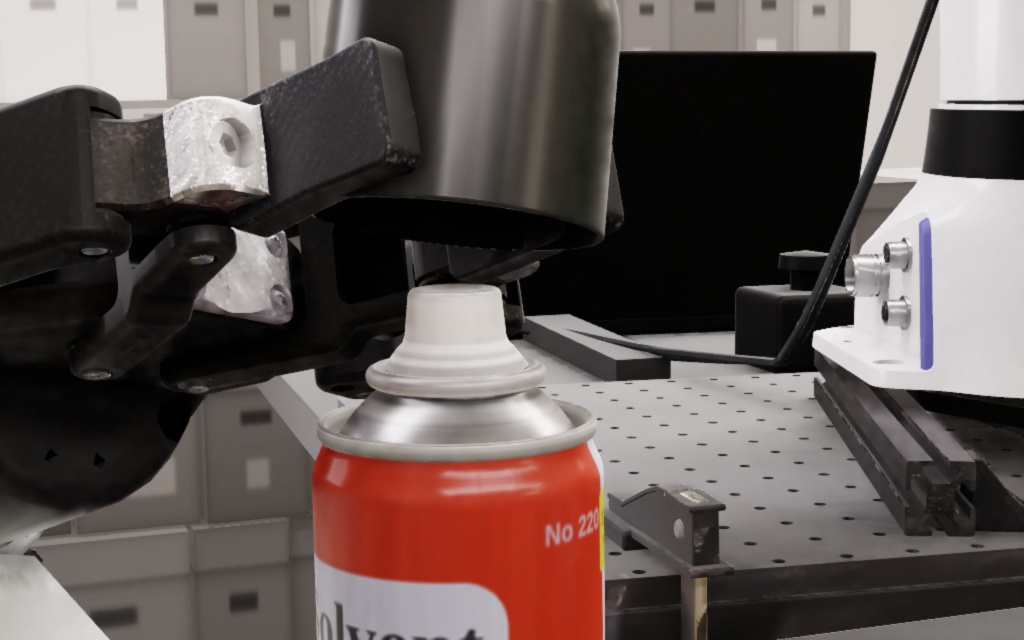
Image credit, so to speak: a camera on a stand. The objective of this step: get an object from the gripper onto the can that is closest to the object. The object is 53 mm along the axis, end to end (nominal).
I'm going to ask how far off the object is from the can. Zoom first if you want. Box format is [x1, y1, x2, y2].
[290, 0, 740, 450]
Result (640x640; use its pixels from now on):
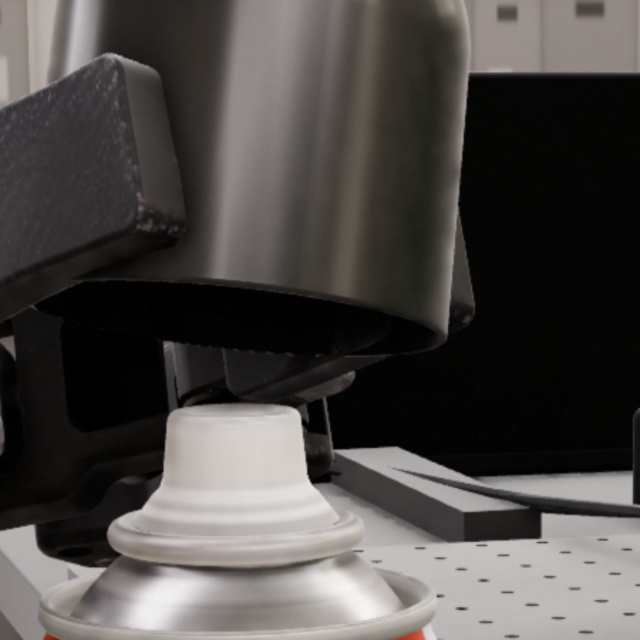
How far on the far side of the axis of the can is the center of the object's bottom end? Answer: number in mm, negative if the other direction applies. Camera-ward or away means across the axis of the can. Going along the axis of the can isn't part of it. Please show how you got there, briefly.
Bottom at x=233, y=320, can at x=234, y=409
Gap along the axis ≈ 11.4 mm
Pushed straight on, it lands at x=235, y=412
Its miss has a component of 3.1 px towards the camera
Scale that way ≈ 0.93 px/mm
Offset = 3.1 / 0.93 = 3.3 mm
=> -3.3
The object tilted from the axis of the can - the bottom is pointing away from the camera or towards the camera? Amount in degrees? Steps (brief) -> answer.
If it were straight, the object would be seen about 85° from end-on
It's seen about 99° from end-on
Its upper end leans 99 - 85 = 14° away from the camera, so its bottom points towards the camera
=> 14° towards
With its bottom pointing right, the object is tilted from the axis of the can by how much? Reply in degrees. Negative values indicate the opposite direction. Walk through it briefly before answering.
Bottom at x=233, y=320
30 mm back along its center line: x=258, y=82
If it were straight, that would be at x=228, y=74
The difference has a component of 29.5 px right
At about 8.14 px/mm, that's 29.5 / 8.14 = 3.6 mm
Its upper end leans asin(3.6 / 30) = 7° that way, so its bottom points left
=> -7
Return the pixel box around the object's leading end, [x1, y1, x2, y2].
[19, 279, 445, 356]
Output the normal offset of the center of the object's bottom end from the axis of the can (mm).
3.4
